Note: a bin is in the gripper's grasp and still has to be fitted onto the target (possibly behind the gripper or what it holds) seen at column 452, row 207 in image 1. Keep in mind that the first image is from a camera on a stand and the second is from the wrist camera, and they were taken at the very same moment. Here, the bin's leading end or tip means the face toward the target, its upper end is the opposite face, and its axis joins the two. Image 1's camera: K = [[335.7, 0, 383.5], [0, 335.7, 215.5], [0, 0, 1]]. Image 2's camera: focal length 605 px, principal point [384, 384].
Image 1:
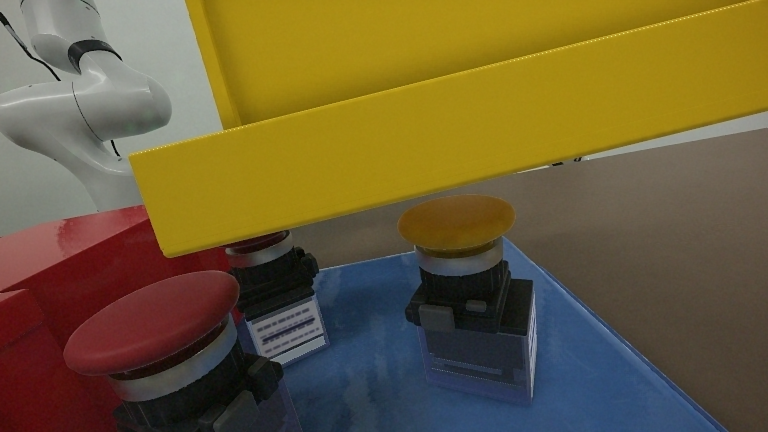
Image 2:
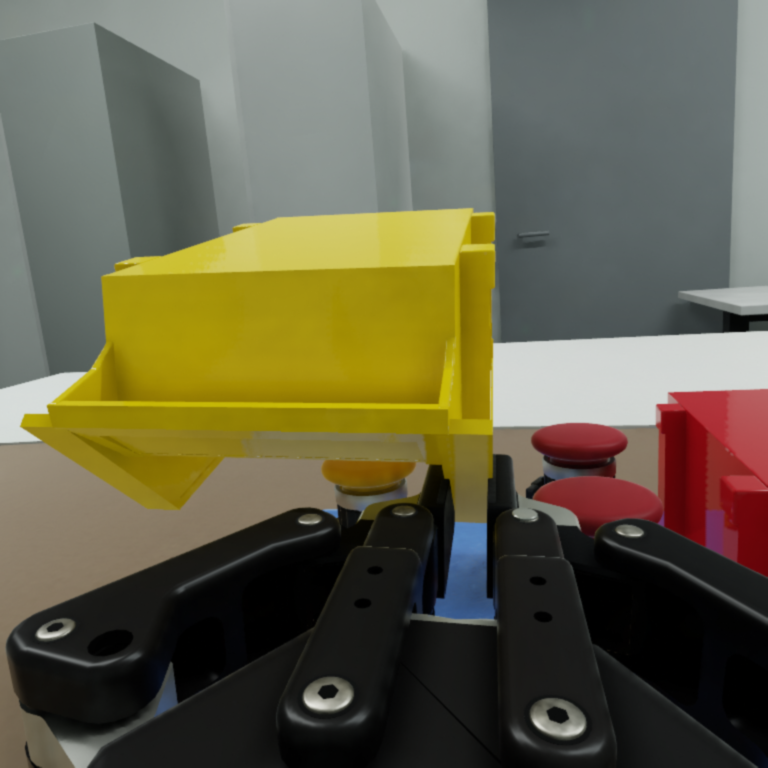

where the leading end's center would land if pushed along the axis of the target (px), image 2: [361, 456]
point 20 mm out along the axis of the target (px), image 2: [363, 409]
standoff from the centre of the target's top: 15.4 mm
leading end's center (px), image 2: [357, 420]
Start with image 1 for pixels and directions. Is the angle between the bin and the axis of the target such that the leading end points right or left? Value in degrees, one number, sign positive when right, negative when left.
4.7
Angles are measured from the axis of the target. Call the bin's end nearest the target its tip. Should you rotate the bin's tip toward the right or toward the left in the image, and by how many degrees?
Toward the left, 4.7°
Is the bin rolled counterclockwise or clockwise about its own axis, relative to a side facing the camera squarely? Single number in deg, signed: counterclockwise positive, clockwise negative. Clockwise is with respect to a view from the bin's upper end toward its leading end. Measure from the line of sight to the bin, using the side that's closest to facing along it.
13.5
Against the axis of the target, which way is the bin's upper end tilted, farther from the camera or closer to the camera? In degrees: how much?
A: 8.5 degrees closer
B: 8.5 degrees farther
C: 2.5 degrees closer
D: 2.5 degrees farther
B
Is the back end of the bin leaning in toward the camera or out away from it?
away
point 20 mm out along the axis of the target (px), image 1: [445, 149]
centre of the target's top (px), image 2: [367, 455]
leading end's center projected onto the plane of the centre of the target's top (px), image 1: [460, 205]
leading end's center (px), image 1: [455, 162]
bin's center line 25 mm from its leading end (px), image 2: [353, 363]
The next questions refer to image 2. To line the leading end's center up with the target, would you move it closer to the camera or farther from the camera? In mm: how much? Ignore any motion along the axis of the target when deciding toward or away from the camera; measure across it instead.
0.2 mm closer
